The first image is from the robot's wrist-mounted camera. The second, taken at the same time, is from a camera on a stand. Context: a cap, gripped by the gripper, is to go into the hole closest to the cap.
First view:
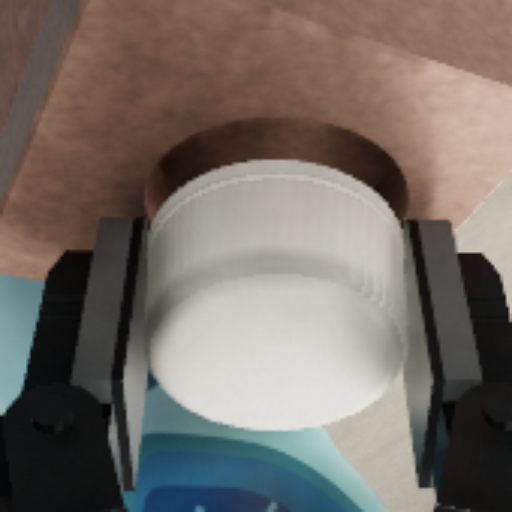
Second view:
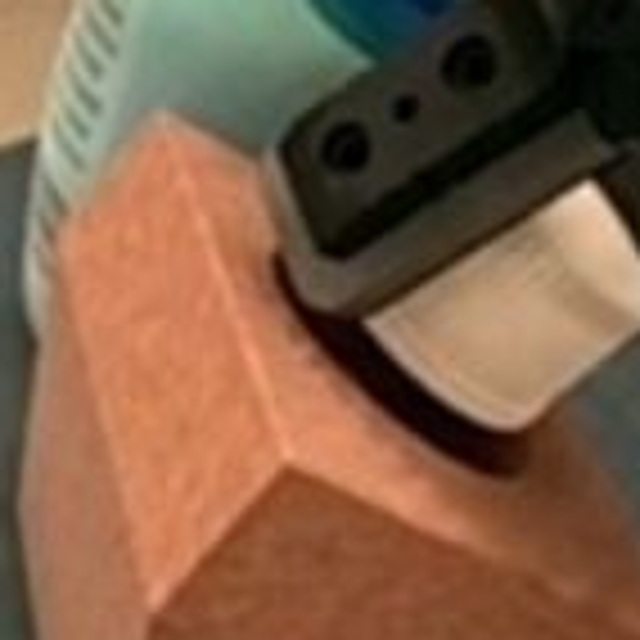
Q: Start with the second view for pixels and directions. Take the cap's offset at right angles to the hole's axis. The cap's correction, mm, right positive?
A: 4 mm

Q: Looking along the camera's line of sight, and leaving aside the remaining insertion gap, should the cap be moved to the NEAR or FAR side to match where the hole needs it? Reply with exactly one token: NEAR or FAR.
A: NEAR

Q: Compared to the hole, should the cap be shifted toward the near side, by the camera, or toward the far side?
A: Toward the near side, 2 mm.

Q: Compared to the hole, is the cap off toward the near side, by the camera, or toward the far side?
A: Toward the far side, 2 mm.

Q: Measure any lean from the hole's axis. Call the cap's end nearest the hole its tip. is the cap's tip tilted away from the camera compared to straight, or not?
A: yes

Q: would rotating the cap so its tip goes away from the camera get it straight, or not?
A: no

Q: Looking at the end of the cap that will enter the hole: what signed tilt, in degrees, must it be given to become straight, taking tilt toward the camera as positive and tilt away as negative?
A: 4°

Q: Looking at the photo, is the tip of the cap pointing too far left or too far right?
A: It's pointing too far left.
